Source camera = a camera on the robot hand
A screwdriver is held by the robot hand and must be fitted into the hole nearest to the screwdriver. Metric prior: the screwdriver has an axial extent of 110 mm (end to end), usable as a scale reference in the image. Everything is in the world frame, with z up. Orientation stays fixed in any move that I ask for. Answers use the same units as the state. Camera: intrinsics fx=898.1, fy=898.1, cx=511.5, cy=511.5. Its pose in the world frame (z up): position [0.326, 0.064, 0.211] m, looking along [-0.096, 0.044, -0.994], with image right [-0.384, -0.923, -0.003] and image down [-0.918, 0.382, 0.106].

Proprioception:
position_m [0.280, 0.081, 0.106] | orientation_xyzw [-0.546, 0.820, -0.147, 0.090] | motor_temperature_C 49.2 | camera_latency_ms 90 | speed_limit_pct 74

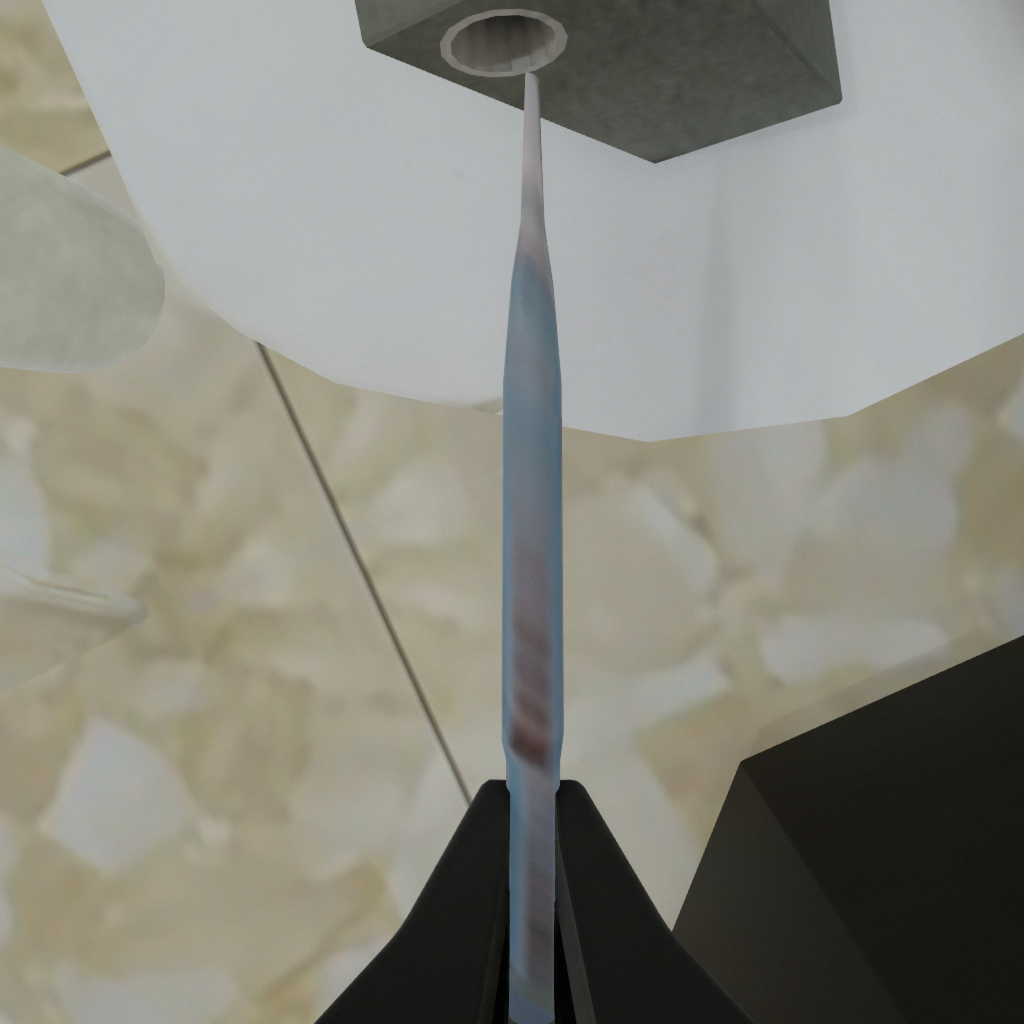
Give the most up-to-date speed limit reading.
74%
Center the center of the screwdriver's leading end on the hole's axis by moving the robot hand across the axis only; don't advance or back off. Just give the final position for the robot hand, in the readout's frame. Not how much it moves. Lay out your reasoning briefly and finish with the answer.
Now at [0.280, 0.081, 0.106]
Move by [0.000, 0.002, -0.002]
x: 0.280 + 0.000 = 0.280
y: 0.081 + 0.002 = 0.083
z: 0.106 - 0.002 = 0.104
So: [0.280, 0.083, 0.104]
